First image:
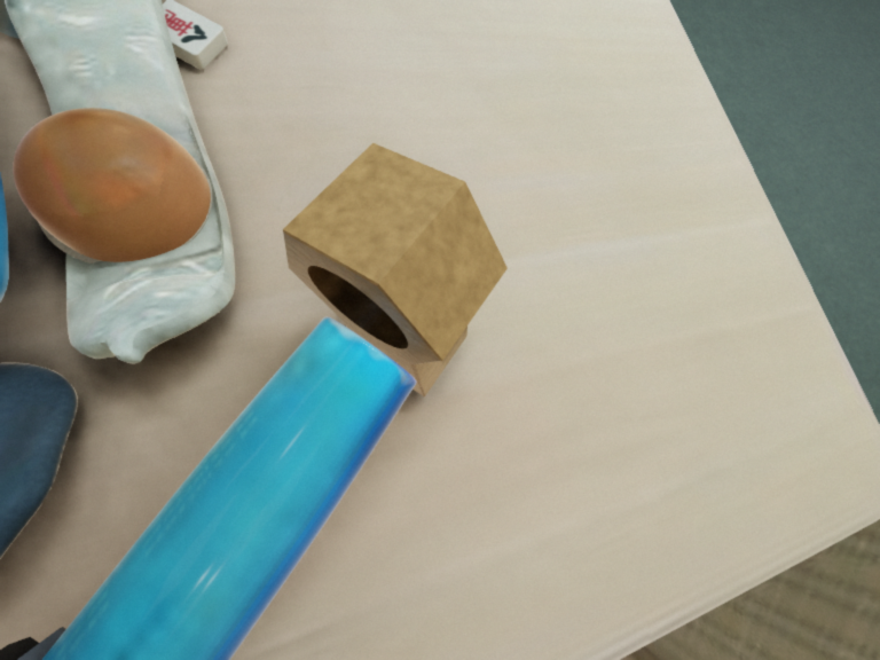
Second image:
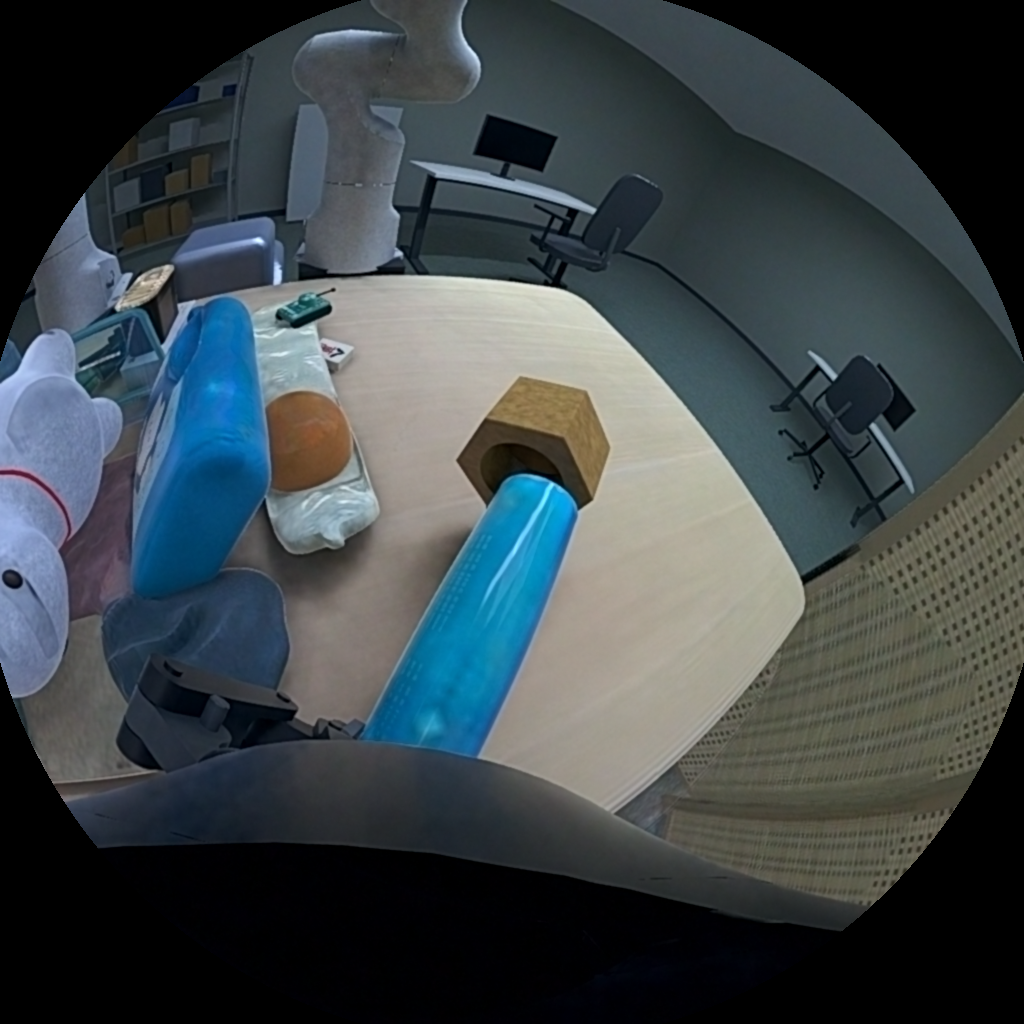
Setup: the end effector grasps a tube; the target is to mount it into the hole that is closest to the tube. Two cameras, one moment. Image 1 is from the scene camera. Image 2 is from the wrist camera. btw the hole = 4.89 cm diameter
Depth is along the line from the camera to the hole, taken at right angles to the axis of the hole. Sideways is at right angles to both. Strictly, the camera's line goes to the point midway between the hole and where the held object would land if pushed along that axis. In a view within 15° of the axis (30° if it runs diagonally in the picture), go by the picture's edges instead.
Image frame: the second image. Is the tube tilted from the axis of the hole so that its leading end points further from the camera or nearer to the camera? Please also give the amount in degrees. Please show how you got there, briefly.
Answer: If it were straight, the tube would be seen about 49° from end-on
It's seen about 56° from end-on
Its rear end leans 56 - 49 = 7° further from the camera, so its leading end points nearer to the camera
So: nearer, 7°
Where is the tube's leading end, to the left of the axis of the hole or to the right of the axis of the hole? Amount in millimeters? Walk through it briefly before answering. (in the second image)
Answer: Leading end at (539, 502), hole at (520, 479)
Gap along the axis ≈ 9.4 mm
Pushed straight in, it lands at (545, 490)
Its miss has a component of 26.5 px to the right
Scale that way ≈ 1.86 px/mm
Offset = 26.5 / 1.86 = 14.2 mm
So: right, 14.2 mm
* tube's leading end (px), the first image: (372, 349)
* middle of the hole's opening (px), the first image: (358, 310)
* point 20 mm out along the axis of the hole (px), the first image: (324, 349)
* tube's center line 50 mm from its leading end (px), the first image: (287, 462)
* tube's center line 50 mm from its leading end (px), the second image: (499, 584)
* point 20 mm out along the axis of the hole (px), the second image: (506, 505)
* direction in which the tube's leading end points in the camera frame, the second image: [0.40, -0.76, 0.52]
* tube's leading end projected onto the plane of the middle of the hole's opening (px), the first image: (387, 330)
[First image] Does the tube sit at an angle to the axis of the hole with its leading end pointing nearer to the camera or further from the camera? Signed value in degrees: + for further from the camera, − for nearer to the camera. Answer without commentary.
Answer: -6
